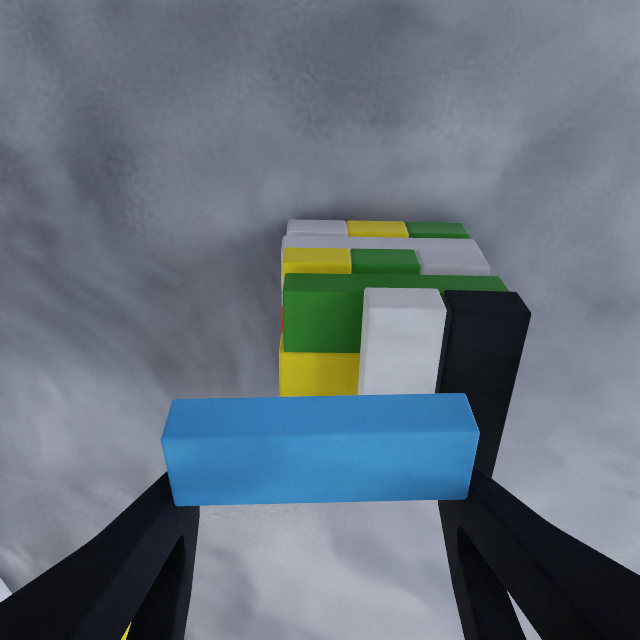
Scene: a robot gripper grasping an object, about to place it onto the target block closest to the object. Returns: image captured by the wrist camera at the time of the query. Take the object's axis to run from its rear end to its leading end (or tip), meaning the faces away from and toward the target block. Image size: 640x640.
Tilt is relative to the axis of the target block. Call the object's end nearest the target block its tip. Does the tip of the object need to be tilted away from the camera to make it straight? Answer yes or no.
yes

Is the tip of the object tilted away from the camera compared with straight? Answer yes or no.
no

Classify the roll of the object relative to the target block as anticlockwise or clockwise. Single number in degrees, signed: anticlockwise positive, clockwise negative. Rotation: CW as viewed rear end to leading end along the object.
1

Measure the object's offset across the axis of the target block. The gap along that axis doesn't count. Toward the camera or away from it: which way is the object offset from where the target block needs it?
Toward

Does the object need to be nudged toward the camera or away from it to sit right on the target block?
Away from it

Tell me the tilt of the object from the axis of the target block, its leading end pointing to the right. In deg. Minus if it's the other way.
-1
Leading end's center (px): (319, 428)
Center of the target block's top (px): (318, 382)
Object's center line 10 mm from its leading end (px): (321, 471)
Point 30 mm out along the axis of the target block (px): (318, 472)
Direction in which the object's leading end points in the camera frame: [-0.02, -0.55, 0.84]
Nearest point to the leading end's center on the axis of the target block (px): (318, 478)
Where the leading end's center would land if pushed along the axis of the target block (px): (319, 338)
